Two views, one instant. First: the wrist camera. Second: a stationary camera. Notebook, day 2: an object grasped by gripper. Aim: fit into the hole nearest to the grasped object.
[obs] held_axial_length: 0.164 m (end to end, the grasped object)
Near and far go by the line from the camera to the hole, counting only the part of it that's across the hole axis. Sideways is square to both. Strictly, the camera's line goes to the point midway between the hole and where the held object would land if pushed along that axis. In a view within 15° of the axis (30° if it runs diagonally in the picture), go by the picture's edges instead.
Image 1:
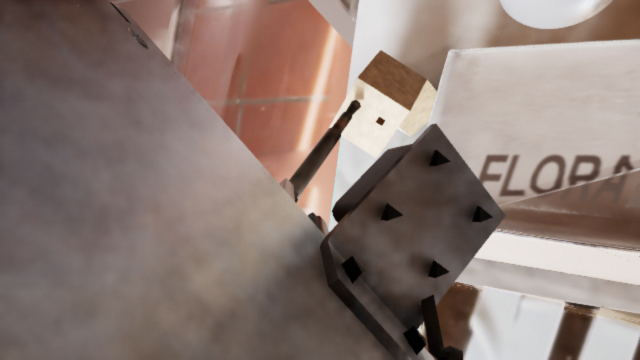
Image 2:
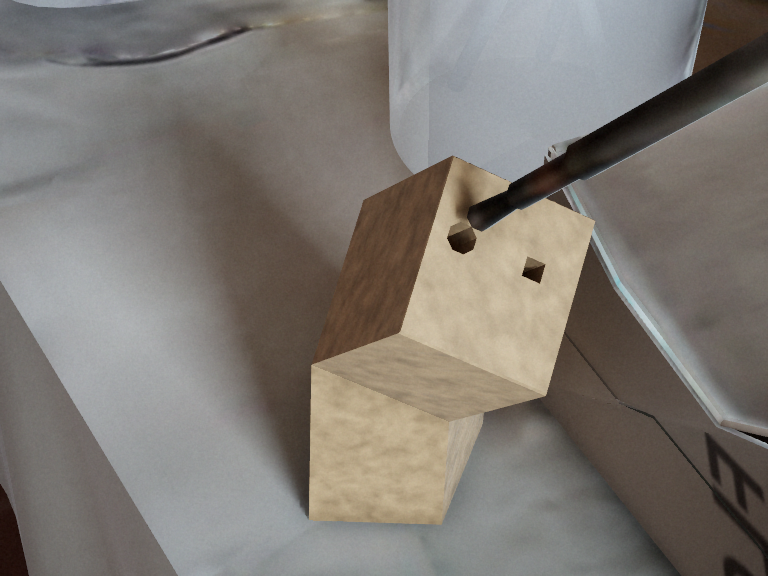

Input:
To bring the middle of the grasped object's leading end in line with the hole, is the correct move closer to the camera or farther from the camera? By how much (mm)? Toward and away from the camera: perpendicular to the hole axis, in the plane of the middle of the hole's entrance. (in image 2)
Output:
2.8 mm closer

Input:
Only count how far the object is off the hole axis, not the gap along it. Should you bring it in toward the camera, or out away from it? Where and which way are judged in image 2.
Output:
In toward the camera

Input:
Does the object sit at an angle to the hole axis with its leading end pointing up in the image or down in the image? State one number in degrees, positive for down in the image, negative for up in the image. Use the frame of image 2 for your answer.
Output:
3.0

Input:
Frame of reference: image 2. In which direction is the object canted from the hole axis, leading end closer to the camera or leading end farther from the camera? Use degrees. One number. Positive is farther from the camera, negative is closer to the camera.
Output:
-4.3
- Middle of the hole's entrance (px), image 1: x=355, y=105
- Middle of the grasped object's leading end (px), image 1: x=355, y=104
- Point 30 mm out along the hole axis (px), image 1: x=340, y=125
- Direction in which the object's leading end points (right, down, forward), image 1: [0.32, -0.49, 0.81]
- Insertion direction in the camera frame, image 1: [0.38, -0.54, 0.75]
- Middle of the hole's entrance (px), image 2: x=461, y=238
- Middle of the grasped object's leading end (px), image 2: x=477, y=218
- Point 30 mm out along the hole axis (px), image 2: x=520, y=213
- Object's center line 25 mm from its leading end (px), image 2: x=531, y=188
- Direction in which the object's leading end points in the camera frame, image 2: [-0.45, 0.24, 0.86]
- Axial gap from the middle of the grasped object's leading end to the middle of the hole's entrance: 5.8 mm
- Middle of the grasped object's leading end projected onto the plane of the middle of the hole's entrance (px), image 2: x=466, y=223
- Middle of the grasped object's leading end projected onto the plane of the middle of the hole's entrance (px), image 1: x=358, y=100
